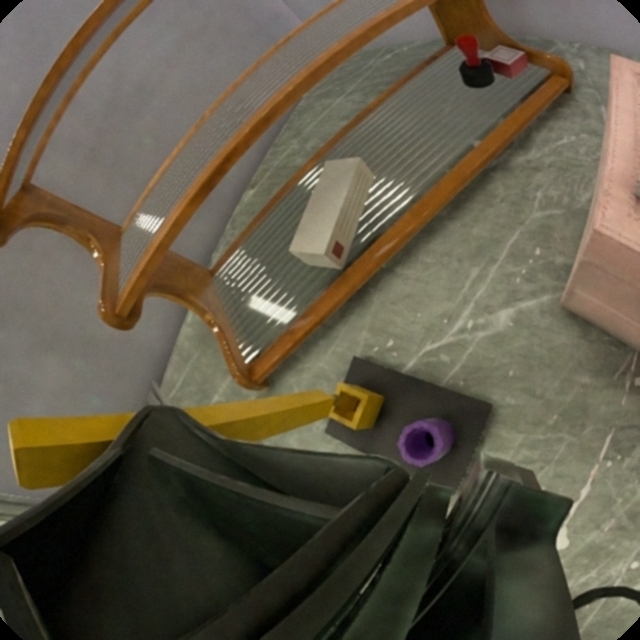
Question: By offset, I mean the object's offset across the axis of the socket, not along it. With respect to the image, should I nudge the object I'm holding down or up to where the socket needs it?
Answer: down
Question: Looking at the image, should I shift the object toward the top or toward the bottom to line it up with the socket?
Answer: Shift it toward the bottom of the image.
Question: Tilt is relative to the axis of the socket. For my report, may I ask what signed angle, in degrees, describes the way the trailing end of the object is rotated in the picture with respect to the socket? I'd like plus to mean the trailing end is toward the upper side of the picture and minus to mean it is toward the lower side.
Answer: -9°
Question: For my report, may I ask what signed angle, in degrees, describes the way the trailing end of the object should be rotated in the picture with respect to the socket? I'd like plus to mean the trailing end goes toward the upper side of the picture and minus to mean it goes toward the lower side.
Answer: +9°
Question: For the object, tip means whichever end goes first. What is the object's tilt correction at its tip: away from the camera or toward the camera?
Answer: The tip needs 6° toward the camera.
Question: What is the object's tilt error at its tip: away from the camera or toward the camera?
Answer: The tip is off by 6° away from the camera.
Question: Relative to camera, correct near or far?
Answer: Near
